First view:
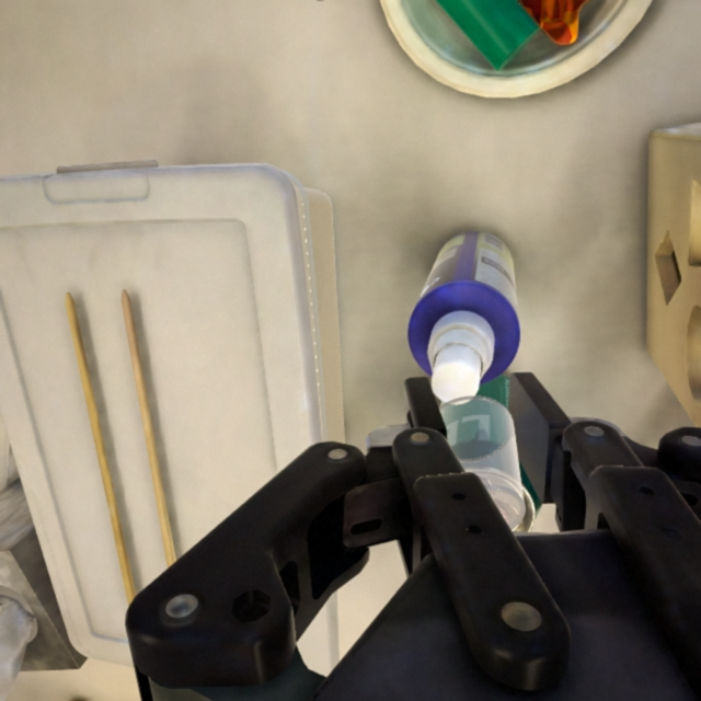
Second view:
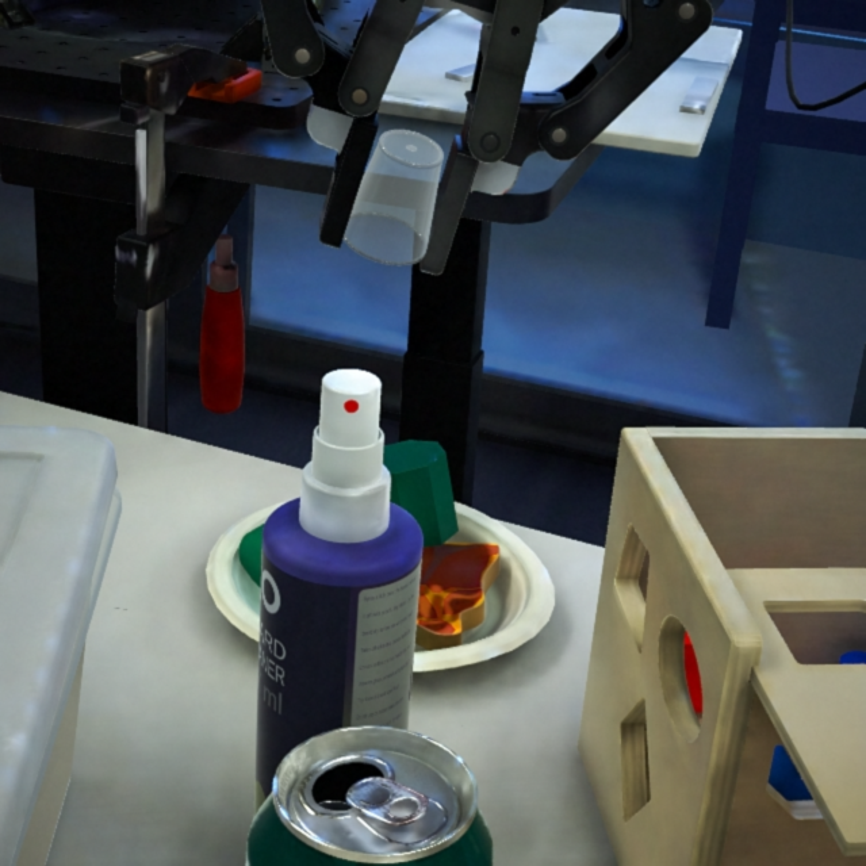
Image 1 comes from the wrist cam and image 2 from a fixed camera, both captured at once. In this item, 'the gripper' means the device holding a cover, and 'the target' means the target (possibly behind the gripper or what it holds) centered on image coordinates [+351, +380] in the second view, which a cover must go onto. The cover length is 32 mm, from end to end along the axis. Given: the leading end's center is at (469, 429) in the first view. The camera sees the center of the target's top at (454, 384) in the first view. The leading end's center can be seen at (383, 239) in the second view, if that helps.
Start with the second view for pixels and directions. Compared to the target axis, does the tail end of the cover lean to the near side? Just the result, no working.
Yes
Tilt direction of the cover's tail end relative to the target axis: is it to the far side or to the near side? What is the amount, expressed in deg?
13° to the near side
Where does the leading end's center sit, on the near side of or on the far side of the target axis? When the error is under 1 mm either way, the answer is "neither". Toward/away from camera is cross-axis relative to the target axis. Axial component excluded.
Far side
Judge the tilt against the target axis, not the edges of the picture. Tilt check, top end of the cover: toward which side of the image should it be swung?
Left
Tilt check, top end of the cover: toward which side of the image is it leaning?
Right
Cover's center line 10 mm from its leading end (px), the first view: (474, 453)
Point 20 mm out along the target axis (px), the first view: (450, 408)
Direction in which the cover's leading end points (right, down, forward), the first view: [0.02, -0.56, 0.83]
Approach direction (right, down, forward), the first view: [0.23, -0.36, 0.90]
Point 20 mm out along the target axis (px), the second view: (355, 318)
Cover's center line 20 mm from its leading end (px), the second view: (401, 181)
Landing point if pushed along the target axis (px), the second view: (375, 374)
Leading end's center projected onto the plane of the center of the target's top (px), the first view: (474, 371)
